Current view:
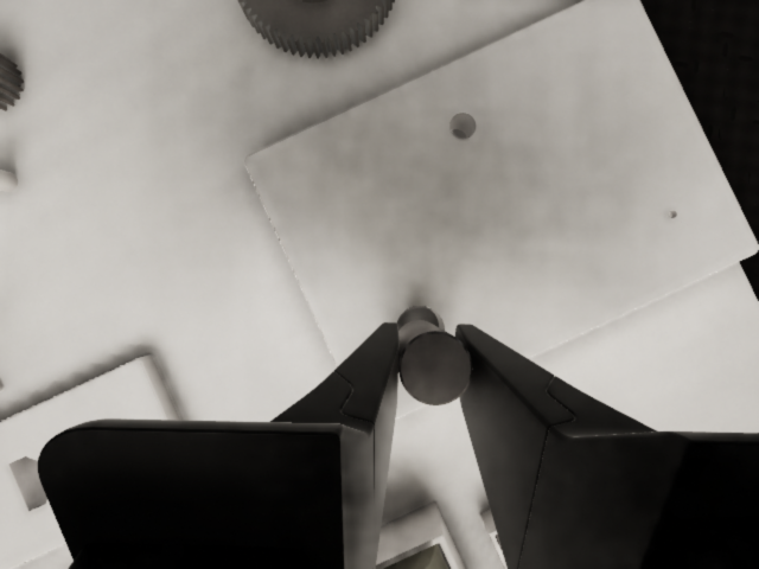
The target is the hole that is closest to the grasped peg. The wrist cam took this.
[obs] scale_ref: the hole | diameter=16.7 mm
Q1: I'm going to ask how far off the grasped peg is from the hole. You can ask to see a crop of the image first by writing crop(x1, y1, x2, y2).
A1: crop(350, 270, 480, 400)
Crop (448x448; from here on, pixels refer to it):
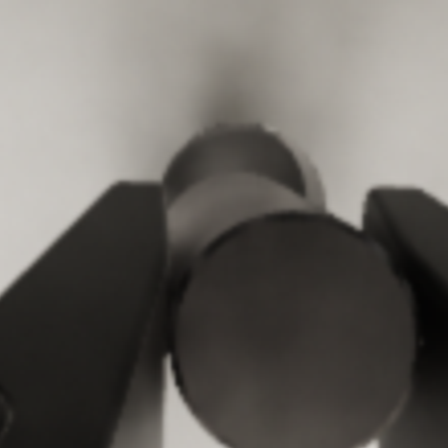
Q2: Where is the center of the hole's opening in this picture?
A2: [241, 208]
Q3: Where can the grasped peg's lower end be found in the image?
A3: [237, 254]
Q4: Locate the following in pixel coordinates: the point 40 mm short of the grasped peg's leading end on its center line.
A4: [279, 317]
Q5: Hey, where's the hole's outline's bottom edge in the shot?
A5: [241, 293]
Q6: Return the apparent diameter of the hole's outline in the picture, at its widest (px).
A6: 169 px
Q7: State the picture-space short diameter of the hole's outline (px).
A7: 165 px
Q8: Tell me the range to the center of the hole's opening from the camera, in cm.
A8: 14.1 cm
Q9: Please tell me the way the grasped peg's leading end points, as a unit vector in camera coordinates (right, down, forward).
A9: [0.02, 0.04, 1.00]
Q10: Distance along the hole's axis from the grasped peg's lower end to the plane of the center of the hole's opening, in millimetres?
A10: Unclear from nearly end-on: about 0 to 7 mm. A look from the side would help.
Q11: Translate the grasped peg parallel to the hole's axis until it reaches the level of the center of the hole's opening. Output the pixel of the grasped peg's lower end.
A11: [235, 251]
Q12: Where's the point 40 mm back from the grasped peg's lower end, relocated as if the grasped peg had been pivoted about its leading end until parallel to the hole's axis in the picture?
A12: [288, 327]
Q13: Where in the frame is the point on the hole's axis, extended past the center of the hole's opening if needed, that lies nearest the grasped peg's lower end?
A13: [243, 210]
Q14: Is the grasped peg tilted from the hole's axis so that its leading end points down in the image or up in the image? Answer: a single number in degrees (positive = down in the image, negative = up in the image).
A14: 1
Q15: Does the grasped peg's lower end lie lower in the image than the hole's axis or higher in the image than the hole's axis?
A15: lower
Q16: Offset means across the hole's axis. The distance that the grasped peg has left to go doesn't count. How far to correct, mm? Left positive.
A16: -0.6 mm
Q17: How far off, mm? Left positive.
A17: 0.6 mm
